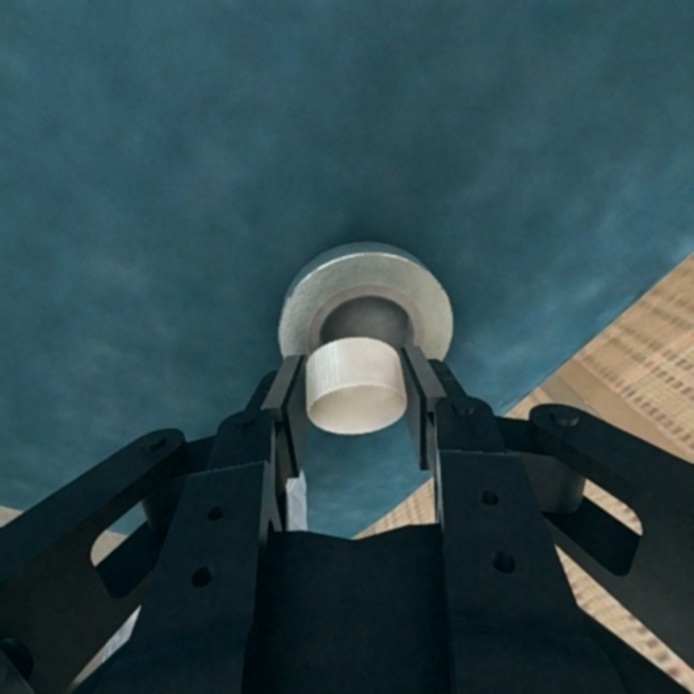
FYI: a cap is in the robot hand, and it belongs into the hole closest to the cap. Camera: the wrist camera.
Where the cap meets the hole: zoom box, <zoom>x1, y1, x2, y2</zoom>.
<zoom>230, 250, 450, 470</zoom>
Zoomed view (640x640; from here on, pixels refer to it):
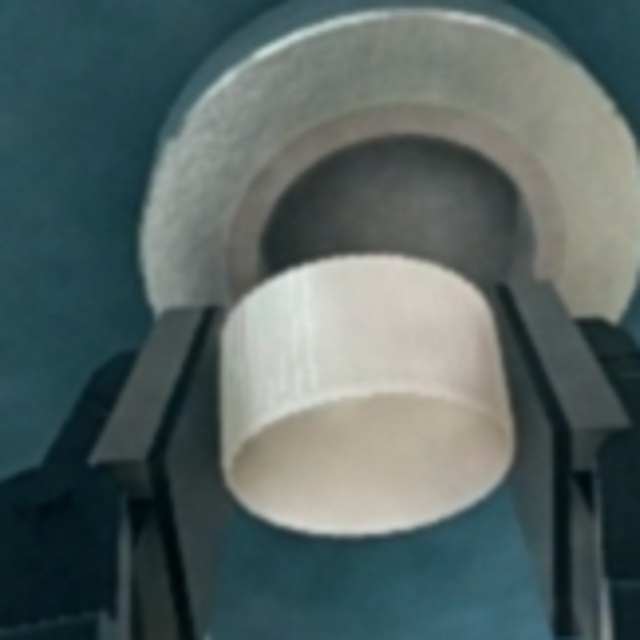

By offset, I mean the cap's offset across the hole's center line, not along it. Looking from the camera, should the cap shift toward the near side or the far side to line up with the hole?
Near side

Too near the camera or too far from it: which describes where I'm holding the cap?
Too far from it.

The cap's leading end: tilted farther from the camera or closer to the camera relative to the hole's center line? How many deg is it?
Closer, 18 deg
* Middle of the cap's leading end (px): [356, 343]
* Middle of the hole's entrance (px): [397, 263]
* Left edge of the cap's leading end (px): [221, 364]
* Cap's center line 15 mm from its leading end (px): [369, 453]
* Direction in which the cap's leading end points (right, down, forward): [-0.08, -0.77, 0.64]
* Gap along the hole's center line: 13.7 mm
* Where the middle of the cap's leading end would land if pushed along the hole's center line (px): [347, 283]
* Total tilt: 18 deg
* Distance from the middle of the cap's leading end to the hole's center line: 7.1 mm
